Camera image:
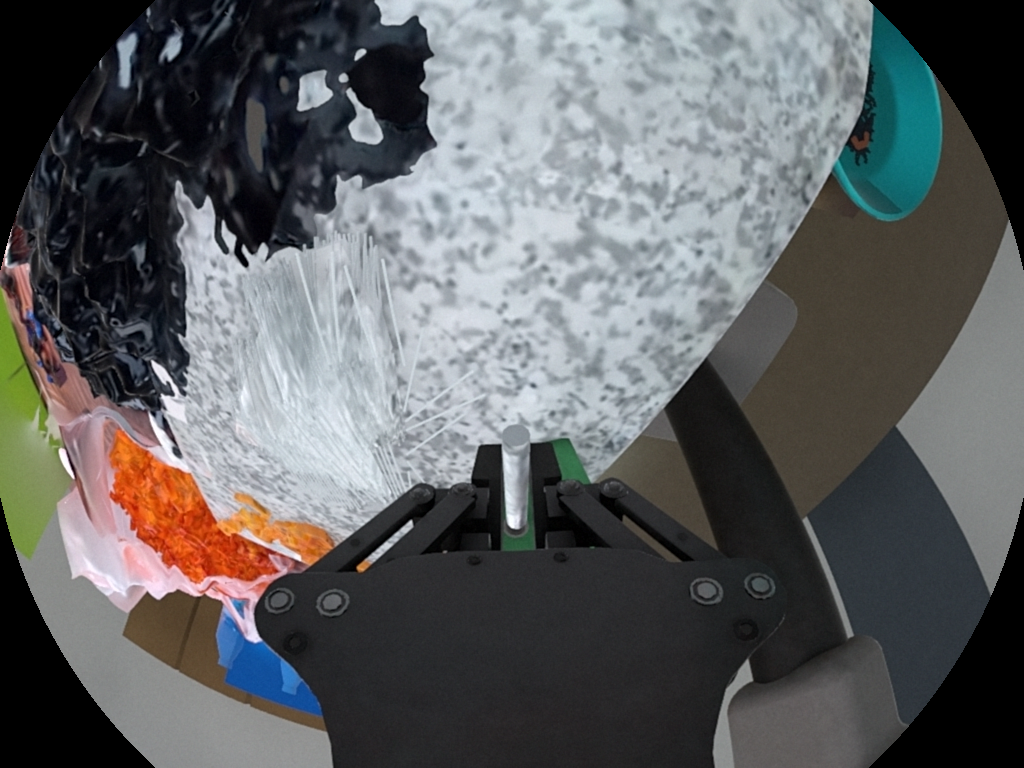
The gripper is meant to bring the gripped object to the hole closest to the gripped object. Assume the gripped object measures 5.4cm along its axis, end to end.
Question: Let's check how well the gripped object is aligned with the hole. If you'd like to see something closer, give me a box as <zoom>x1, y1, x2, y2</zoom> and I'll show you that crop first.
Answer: <zoom>490, 460, 590, 560</zoom>
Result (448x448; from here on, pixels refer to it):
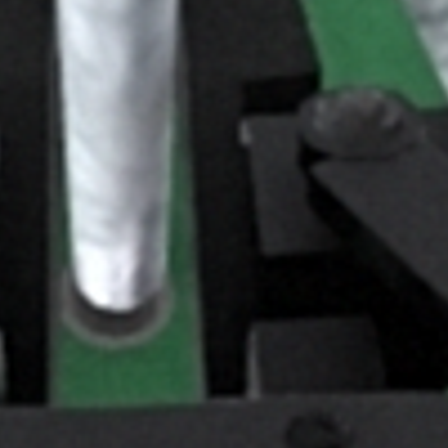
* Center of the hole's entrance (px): (115, 296)
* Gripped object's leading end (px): (120, 268)
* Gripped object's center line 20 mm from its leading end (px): (119, 160)
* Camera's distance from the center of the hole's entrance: 15.6 cm
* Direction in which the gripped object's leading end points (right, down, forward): [0.01, 0.73, 0.68]
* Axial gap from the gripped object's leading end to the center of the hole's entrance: 9.0 mm
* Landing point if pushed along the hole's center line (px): (120, 315)

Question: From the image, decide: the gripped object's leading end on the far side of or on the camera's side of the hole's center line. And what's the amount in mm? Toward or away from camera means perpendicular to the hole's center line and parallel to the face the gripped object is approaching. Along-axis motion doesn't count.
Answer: 2.1 mm to the camera's side

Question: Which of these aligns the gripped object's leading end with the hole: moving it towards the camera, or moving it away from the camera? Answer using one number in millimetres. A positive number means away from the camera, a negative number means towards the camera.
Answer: 2.1

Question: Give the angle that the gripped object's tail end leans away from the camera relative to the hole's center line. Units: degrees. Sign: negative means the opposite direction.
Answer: -5

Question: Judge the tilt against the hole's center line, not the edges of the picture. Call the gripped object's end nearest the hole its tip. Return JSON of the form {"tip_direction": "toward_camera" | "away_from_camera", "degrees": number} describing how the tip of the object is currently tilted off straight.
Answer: {"tip_direction": "away_from_camera", "degrees": 5}
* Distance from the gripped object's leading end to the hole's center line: 2.1 mm
